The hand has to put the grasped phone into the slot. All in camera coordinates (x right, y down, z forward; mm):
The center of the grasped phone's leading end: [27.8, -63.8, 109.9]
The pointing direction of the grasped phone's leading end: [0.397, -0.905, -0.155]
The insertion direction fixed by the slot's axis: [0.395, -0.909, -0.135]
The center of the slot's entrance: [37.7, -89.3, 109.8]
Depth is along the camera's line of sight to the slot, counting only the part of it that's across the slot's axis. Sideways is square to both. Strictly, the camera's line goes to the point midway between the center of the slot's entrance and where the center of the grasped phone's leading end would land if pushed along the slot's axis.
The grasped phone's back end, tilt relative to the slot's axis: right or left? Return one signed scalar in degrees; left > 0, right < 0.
0.2
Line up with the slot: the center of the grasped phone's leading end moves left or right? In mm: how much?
1.1 mm left
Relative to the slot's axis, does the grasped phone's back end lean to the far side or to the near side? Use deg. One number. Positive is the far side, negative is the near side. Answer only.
1.2
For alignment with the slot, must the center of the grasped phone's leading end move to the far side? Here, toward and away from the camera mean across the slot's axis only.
Yes
